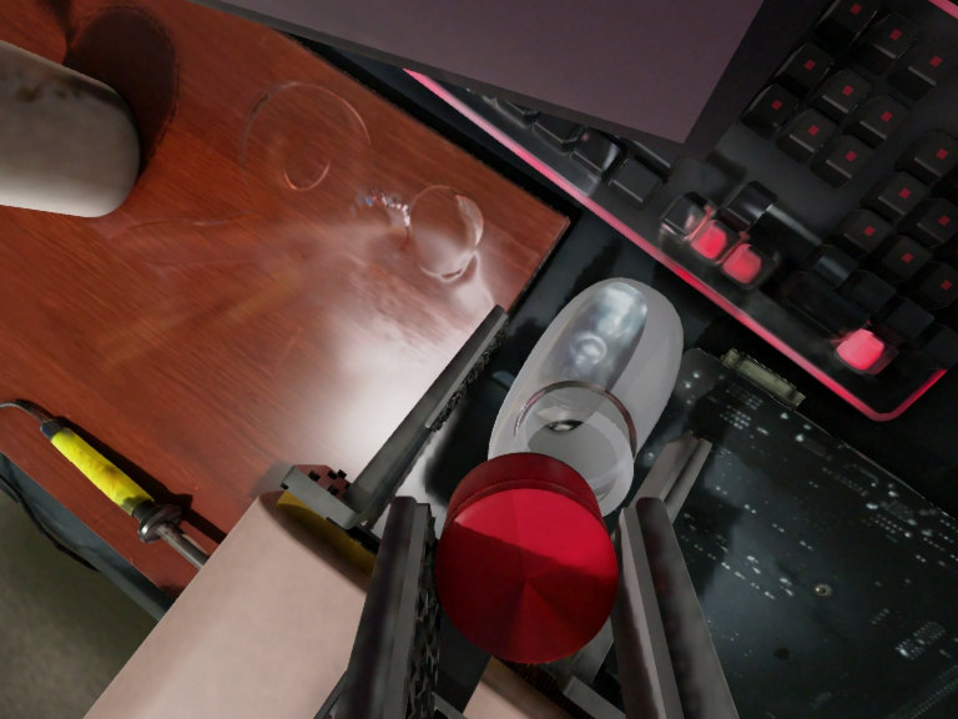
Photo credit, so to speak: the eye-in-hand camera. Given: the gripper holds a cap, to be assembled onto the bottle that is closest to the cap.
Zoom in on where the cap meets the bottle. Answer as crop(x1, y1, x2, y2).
crop(370, 320, 710, 660)
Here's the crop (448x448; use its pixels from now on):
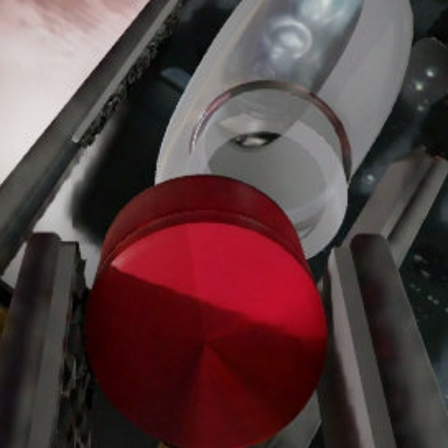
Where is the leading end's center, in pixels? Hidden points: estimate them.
(202, 274)
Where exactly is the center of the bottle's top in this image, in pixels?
(263, 191)
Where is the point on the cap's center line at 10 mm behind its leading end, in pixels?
(204, 308)
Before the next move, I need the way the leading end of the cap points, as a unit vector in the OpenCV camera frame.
[0.07, -0.12, 0.99]
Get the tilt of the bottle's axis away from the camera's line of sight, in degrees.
20 degrees
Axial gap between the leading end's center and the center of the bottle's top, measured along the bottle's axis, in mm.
8 mm
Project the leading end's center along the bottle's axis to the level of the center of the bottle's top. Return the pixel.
(210, 250)
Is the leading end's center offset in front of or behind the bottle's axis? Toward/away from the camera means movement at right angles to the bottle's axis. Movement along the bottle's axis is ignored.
Behind
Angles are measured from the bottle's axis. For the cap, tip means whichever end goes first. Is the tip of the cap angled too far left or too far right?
Too far left
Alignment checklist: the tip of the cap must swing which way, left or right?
right
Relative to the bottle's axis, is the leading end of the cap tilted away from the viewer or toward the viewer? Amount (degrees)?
Away, 3 degrees
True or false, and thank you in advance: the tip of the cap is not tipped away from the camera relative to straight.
False
